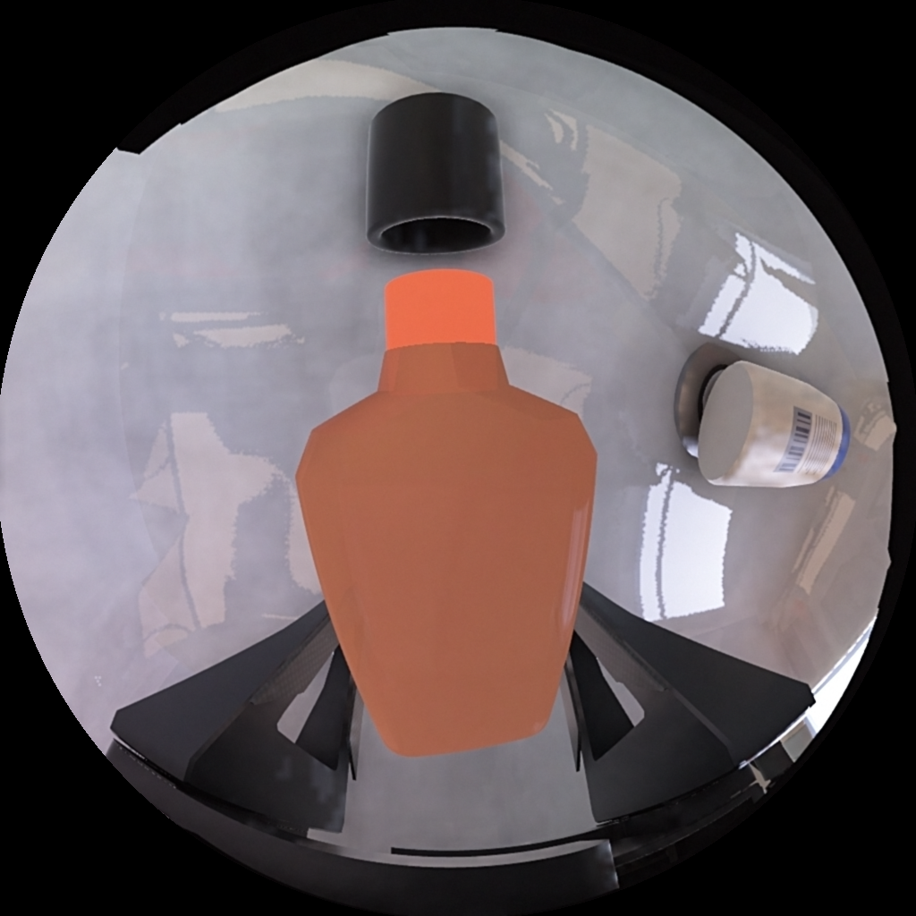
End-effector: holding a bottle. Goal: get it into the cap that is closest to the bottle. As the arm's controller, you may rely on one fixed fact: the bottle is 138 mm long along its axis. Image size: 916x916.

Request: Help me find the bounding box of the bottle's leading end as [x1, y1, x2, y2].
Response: [384, 268, 492, 299]
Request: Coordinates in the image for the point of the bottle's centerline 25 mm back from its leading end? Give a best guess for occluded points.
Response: (444, 400)
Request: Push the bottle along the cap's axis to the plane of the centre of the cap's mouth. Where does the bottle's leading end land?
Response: (437, 235)
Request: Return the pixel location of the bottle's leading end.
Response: (438, 286)
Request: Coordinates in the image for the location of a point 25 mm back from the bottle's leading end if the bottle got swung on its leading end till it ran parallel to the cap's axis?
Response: (443, 398)
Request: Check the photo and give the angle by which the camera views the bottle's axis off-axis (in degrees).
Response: 73
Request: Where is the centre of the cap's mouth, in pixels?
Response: (436, 238)
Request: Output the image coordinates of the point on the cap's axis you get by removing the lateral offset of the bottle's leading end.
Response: (437, 288)
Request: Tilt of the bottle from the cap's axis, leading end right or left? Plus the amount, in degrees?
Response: 0°
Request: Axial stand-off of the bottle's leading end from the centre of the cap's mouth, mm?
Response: 12 mm
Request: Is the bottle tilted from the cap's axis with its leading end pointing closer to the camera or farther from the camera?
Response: Farther
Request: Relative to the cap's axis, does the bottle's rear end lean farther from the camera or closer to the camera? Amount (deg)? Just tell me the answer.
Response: 7° closer
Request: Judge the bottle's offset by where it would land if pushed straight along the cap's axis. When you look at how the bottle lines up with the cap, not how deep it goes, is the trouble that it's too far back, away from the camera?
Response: No
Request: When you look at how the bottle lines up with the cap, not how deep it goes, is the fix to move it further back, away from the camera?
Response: Yes
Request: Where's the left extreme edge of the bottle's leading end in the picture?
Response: (385, 290)
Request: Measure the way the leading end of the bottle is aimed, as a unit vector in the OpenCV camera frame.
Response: [-0.04, -0.97, -0.24]
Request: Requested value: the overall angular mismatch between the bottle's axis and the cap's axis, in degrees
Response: 7
